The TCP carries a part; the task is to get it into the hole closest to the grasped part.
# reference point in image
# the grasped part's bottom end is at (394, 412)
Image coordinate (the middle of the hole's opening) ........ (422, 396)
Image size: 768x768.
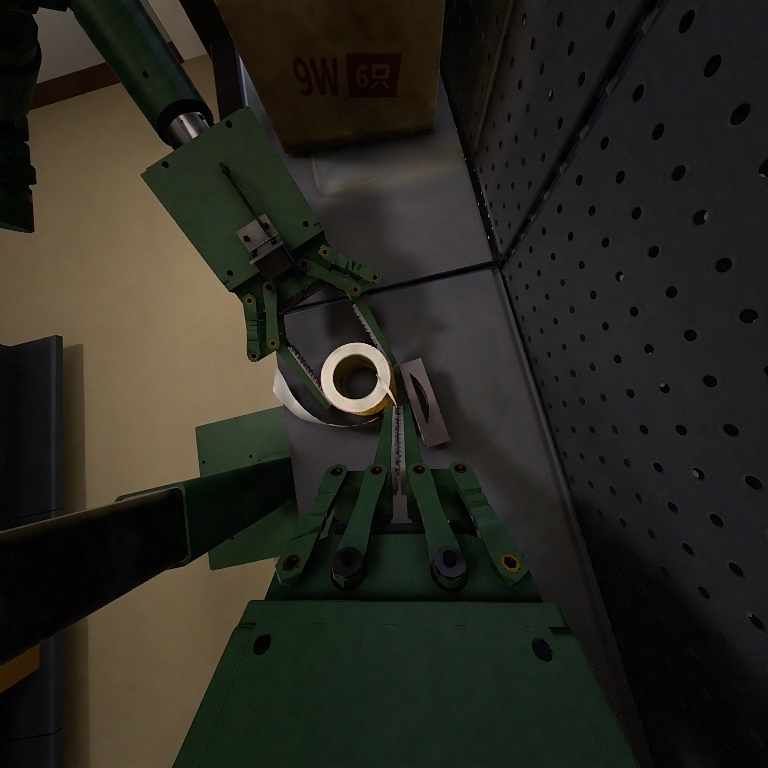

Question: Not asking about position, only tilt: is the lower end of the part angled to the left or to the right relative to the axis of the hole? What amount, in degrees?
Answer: left, 1 deg
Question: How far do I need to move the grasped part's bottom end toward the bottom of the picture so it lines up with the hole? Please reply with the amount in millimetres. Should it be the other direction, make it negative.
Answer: -16
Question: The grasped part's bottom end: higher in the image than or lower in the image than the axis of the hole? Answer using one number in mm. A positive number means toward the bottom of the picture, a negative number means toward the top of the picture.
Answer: 16
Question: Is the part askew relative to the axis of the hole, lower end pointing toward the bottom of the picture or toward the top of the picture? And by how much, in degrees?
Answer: down, 2 deg
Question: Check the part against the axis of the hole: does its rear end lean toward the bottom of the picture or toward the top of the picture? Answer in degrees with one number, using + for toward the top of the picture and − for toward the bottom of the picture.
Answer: 2
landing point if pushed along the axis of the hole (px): (395, 413)
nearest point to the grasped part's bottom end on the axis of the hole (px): (423, 394)
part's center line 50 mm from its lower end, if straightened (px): (389, 408)
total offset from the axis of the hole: 31 mm
